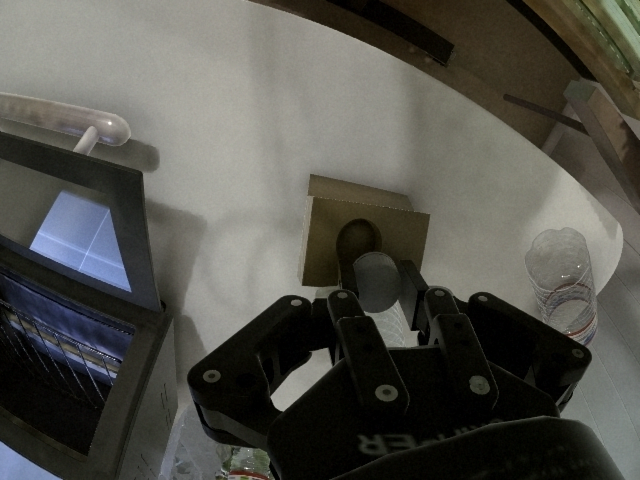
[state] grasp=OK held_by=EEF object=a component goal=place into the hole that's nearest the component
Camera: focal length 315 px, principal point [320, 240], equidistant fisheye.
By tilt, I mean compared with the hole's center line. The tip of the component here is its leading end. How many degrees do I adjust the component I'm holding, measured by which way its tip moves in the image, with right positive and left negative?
-13°
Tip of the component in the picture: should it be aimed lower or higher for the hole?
lower
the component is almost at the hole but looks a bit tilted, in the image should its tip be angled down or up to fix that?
its tip should be angled down.
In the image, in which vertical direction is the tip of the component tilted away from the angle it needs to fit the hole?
Up
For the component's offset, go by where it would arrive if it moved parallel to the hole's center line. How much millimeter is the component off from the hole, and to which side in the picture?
5.7 mm to the right
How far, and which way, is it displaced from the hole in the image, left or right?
5.7 mm right
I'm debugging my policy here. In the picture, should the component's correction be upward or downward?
Upward
